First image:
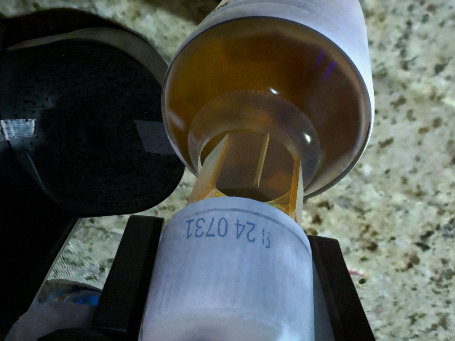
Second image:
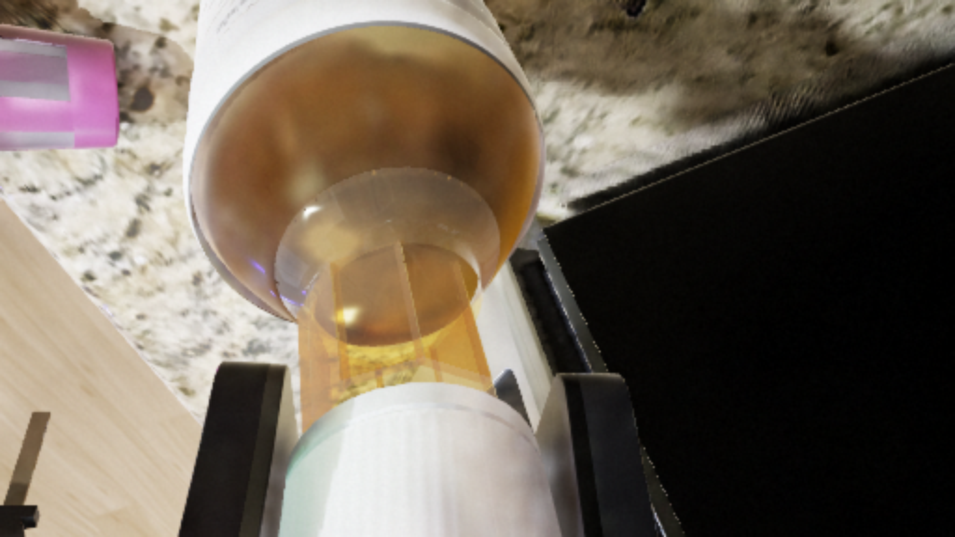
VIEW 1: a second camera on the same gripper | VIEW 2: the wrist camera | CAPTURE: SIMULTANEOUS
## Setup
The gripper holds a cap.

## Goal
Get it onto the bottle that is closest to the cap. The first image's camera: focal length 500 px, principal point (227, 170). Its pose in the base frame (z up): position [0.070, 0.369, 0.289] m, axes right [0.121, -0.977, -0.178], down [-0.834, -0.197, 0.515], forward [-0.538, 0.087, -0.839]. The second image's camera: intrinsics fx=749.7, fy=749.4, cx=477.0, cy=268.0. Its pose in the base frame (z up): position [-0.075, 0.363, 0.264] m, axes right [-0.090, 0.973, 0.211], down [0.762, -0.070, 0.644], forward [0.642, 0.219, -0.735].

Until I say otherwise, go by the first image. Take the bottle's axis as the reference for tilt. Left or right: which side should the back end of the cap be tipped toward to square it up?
Left

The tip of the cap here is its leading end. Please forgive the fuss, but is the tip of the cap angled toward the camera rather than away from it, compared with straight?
Yes

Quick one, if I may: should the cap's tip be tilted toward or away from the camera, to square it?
Away

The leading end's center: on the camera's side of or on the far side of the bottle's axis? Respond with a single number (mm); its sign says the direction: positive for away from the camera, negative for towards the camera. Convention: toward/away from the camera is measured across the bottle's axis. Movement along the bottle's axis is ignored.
0.1
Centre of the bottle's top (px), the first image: (240, 229)
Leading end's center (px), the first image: (235, 253)
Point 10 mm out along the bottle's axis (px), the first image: (233, 261)
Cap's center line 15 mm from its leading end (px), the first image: (227, 315)
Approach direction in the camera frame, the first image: [0.18, -0.51, 0.84]
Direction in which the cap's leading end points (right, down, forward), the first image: [0.11, -0.62, 0.78]
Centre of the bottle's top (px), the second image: (407, 428)
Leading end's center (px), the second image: (415, 477)
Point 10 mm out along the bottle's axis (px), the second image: (419, 497)
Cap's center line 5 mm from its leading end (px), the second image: (419, 512)
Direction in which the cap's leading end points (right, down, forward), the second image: [-0.14, -0.56, 0.82]
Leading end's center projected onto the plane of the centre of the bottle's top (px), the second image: (407, 427)
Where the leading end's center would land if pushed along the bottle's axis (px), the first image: (241, 230)
